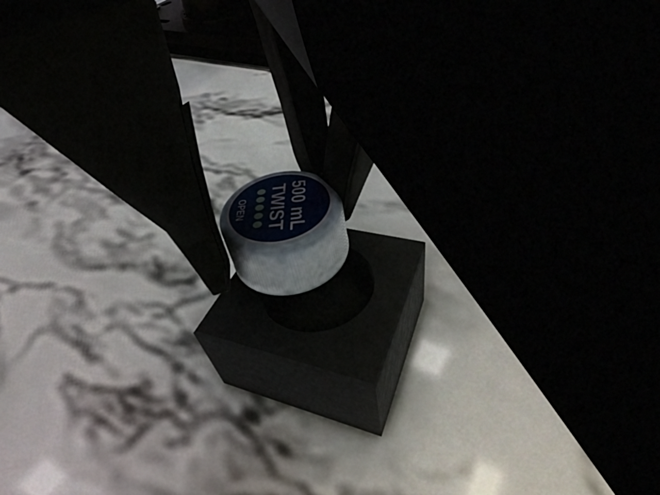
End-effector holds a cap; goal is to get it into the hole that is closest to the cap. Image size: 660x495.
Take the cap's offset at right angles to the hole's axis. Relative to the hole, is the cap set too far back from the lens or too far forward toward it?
Too far back from the lens, 3.7 mm.

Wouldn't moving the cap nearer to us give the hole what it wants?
Yes

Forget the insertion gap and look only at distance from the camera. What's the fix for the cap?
Move it toward the camera.

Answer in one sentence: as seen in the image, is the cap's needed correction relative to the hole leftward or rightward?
Its needed correction is rightward.
